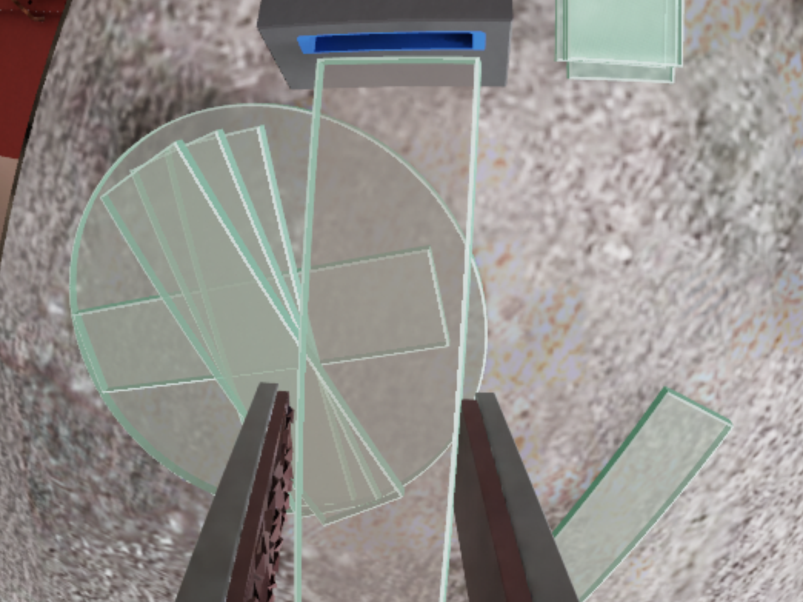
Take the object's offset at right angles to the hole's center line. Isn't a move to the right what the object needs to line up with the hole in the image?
No
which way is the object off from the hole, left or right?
right
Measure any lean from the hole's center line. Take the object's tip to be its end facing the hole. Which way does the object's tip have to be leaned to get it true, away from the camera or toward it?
Away
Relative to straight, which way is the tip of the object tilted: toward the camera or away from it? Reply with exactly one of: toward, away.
toward
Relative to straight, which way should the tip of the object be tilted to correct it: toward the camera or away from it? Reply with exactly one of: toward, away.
away
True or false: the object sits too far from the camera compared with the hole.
False
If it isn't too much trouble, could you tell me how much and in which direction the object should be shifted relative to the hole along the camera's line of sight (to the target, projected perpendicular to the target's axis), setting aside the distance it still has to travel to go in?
1.9 mm away from the camera
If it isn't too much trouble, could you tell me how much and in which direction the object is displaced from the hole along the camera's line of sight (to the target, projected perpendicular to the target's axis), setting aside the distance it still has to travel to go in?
1.9 mm toward the camera
